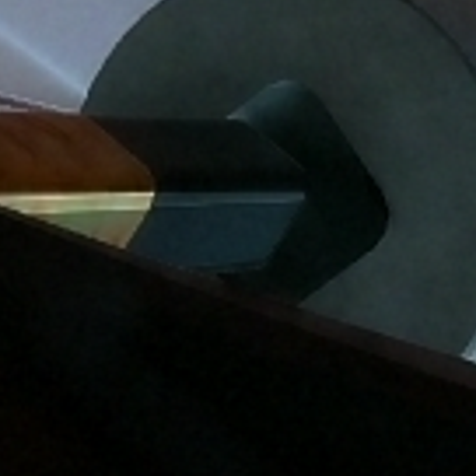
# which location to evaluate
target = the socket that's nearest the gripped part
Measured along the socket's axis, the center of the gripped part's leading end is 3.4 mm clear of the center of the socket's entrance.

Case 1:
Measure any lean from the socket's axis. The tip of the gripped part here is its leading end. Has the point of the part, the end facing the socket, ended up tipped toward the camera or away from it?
Toward the camera
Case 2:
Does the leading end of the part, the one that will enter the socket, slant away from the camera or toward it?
toward
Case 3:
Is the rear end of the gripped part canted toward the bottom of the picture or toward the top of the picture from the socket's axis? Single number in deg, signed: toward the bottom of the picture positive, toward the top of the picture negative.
-1
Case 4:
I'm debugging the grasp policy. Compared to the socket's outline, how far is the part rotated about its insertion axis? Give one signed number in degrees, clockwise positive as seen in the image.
-19°
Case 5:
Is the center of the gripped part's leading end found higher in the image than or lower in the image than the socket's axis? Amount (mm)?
higher, 0.4 mm
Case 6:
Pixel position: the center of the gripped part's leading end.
(249, 193)
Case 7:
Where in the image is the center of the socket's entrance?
(275, 199)
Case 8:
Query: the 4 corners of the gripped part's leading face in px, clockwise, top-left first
(236, 109), (325, 180), (262, 280), (176, 206)
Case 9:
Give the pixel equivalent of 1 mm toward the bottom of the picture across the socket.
17.1
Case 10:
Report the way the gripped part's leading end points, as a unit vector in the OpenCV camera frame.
[0.52, 0.13, 0.84]
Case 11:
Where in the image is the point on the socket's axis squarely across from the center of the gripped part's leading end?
(254, 200)
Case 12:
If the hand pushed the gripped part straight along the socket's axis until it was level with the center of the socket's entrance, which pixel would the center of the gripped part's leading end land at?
(270, 192)
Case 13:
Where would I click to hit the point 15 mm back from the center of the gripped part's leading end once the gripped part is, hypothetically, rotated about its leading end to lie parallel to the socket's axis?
(139, 199)
